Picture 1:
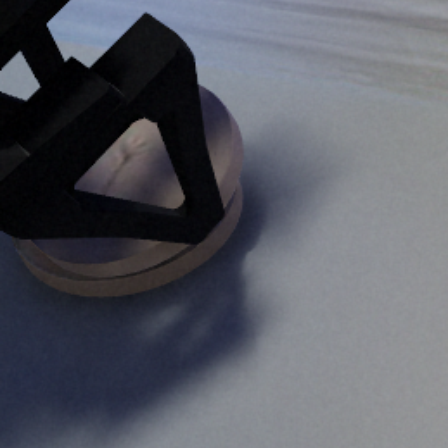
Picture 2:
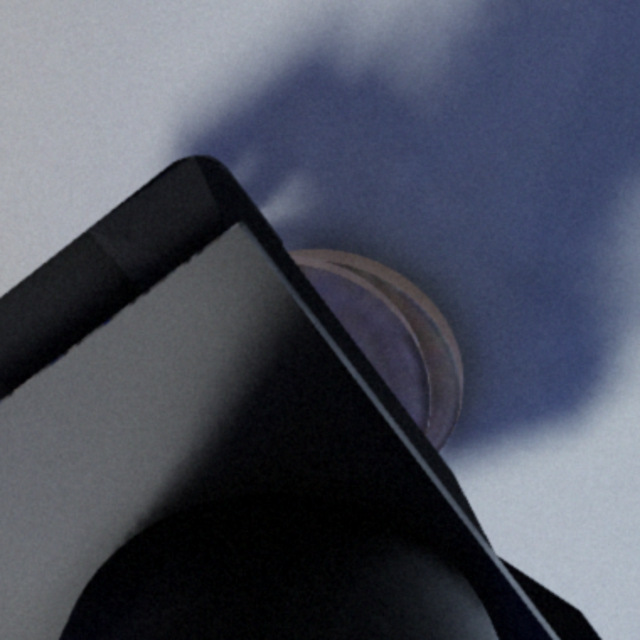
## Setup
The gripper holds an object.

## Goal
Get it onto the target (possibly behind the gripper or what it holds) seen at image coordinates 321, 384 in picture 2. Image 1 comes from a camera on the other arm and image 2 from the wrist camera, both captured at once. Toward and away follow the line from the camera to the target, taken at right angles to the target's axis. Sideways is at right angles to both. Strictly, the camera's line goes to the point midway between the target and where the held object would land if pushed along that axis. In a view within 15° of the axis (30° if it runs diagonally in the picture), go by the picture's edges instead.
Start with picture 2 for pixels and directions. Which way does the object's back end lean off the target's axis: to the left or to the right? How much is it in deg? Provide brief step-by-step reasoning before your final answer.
Leading end at [284, 390]
10 mm back along its center line: [281, 406]
If it were straight, that would be at [274, 411]
The difference has a component of 5.0 px to the right
At about 3.75 px/mm, that's 5.0 / 3.75 = 1.3 mm
Its back end leans asin(1.3 / 10) = 7° that way, so its leading end points to the left
Answer: 7° right
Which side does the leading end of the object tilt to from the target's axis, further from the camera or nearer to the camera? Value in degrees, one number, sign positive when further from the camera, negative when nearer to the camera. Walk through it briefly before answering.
If it were straight, the object would be seen about 38° from end-on
It's seen about 26° from end-on
Its back end leans 38 - 26 = 12° nearer to the camera, so its leading end points further from the camera
Answer: 12
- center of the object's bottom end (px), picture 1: [139, 180]
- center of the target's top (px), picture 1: [125, 199]
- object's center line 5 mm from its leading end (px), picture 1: [130, 172]
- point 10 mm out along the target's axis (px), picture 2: [313, 403]
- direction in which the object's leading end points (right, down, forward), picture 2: [0.10, -0.28, 0.96]
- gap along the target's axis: 9.9 mm
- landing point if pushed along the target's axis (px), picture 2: [293, 372]
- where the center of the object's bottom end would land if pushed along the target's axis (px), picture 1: [148, 201]
